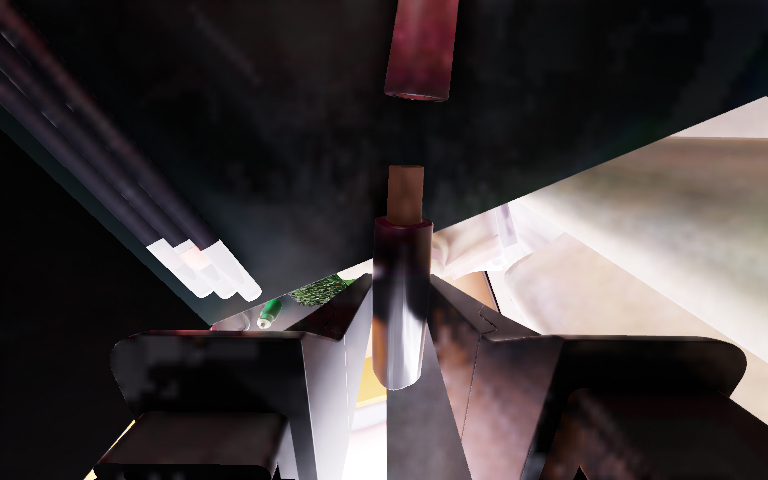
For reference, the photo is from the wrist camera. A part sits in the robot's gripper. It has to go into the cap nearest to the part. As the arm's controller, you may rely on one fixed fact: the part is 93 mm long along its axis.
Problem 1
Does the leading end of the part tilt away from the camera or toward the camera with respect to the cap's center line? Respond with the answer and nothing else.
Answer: Away

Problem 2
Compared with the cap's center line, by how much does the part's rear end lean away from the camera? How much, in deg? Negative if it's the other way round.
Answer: -5

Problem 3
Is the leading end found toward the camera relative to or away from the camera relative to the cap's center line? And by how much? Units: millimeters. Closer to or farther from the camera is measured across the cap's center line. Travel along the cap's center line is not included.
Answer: Hard to tell from this view: probably between 10.0 mm toward and 4.0 mm away. A closer look or another angle would help.

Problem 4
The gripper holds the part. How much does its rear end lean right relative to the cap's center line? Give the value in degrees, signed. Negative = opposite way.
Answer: 5

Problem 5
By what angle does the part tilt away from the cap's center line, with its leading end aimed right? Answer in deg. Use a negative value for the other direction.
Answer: -5

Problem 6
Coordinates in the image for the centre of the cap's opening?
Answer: [415, 97]

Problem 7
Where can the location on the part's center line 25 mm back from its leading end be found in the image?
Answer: [403, 235]

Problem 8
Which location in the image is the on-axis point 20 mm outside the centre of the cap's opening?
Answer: [406, 165]

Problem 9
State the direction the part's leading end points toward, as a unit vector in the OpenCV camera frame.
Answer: [0.02, -0.93, -0.36]

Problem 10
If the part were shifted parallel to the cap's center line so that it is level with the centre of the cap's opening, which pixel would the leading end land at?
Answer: [416, 97]

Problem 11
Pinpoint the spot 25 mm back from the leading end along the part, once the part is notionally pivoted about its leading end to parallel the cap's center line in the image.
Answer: [397, 232]
